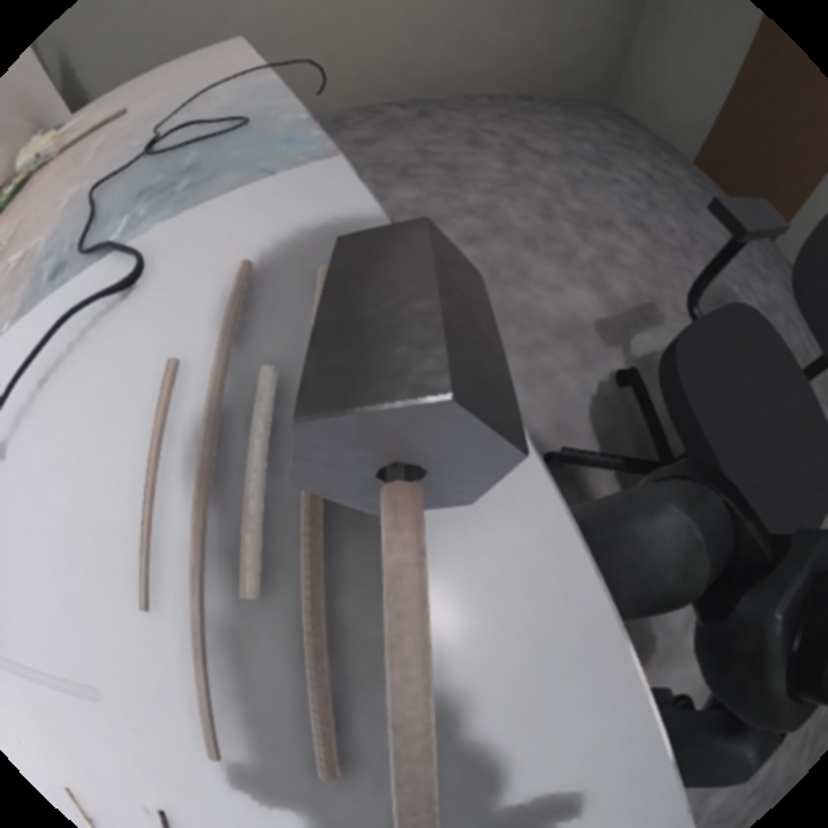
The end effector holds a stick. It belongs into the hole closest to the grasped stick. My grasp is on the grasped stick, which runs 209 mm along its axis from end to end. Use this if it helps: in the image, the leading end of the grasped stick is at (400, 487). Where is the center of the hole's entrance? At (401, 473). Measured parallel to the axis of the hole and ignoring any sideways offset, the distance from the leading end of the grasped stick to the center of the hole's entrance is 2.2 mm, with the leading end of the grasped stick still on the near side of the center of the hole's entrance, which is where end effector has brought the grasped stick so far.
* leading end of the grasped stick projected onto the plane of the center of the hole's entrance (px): (400, 475)

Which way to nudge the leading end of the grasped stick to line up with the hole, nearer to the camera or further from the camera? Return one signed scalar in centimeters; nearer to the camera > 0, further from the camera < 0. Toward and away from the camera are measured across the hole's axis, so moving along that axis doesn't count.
0.1

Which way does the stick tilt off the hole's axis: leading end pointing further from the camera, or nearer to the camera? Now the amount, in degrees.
6° nearer

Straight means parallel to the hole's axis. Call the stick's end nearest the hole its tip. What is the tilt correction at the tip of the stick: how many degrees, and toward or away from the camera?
6° away from the camera

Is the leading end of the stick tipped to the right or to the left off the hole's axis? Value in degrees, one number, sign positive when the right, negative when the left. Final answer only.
-1

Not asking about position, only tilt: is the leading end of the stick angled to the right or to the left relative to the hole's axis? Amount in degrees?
1° left
